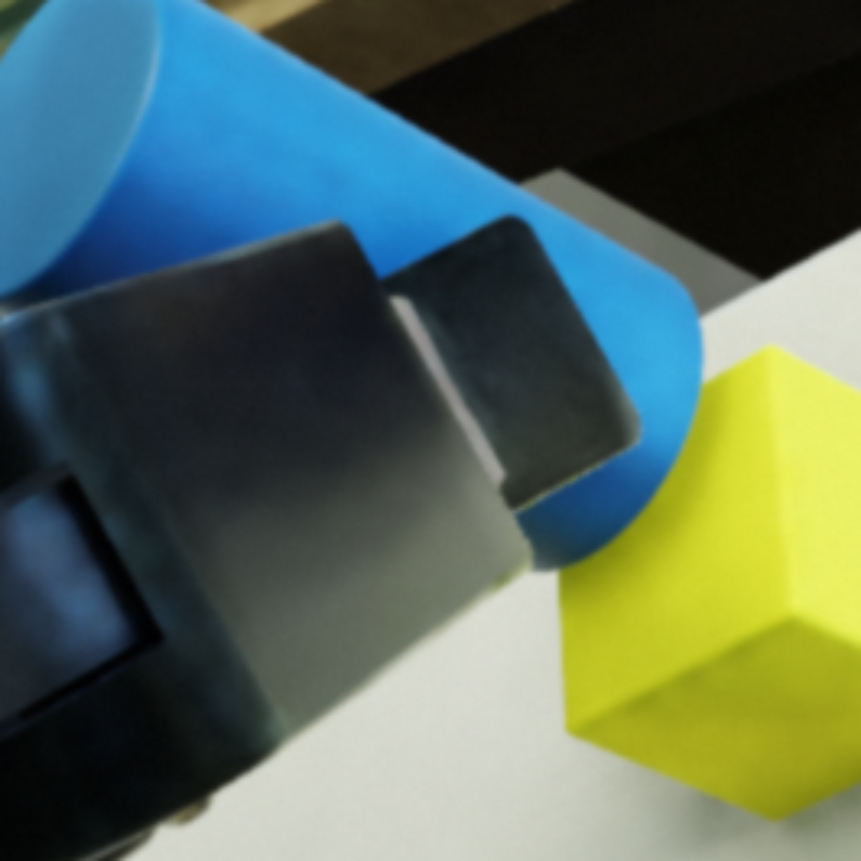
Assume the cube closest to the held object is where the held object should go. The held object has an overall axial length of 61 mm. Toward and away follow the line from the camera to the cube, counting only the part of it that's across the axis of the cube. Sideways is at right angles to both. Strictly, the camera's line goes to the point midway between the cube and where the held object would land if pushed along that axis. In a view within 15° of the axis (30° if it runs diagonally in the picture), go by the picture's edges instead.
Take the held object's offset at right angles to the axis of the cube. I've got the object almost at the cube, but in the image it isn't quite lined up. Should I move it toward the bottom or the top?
bottom
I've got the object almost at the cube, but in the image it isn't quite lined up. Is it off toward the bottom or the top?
top
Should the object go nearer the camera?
Yes
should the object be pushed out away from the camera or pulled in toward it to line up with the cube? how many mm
pulled in toward the camera, 14 mm
